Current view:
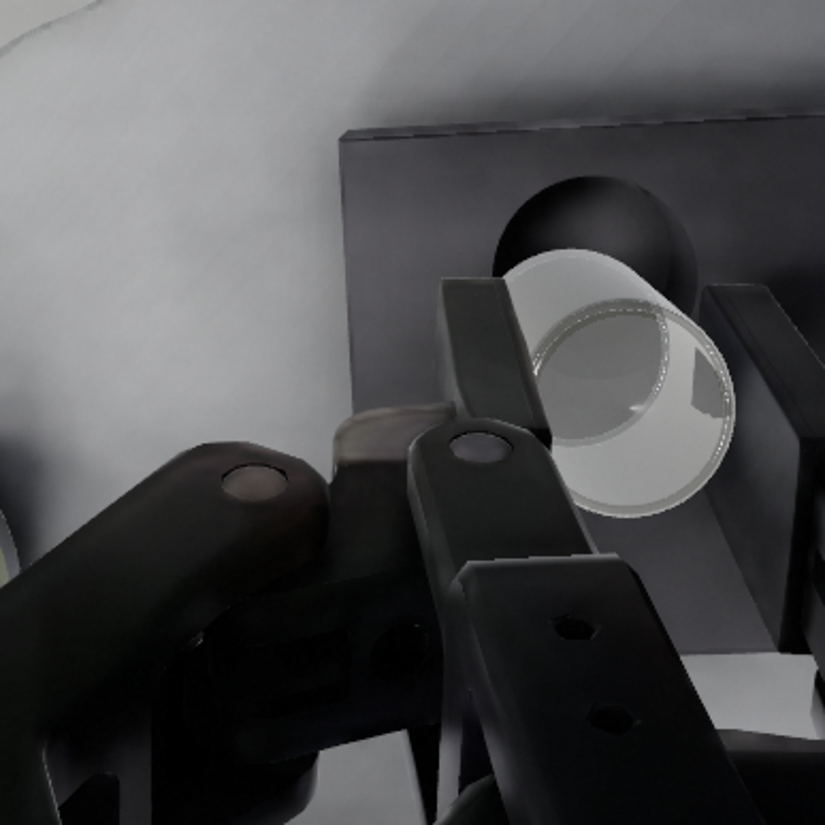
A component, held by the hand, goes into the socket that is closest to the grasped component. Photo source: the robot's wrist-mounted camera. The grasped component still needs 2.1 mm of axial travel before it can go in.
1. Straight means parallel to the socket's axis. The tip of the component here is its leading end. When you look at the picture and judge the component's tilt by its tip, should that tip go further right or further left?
The tip should go further right.
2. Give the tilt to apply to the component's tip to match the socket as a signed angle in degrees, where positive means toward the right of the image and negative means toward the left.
+4°
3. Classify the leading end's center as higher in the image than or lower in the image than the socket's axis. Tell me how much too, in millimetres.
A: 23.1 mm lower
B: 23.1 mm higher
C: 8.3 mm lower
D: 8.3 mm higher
C
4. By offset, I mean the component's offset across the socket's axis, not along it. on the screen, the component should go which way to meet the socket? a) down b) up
b
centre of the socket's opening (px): (594, 277)
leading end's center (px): (571, 347)
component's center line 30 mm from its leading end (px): (619, 400)
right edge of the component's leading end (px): (669, 347)
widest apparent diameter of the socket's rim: 206 px
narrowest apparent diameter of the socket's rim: 202 px
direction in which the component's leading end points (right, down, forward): [0.00, 0.02, 1.00]
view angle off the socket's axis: 10 degrees
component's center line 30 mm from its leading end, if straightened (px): (600, 402)
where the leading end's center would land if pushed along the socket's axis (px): (569, 344)
